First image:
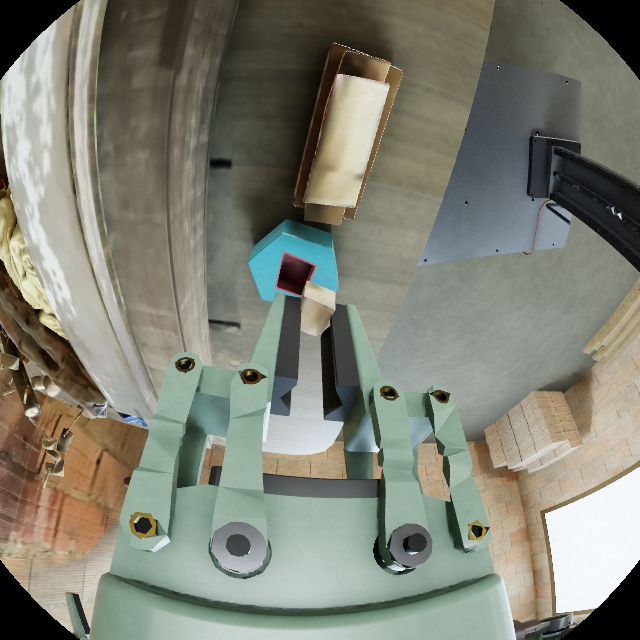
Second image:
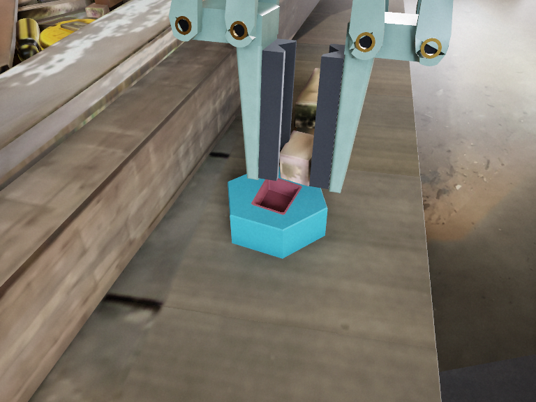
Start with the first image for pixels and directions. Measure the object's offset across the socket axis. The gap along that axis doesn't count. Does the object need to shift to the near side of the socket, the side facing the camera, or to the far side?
near
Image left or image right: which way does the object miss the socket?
Image right
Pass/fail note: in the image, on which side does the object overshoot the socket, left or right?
Right
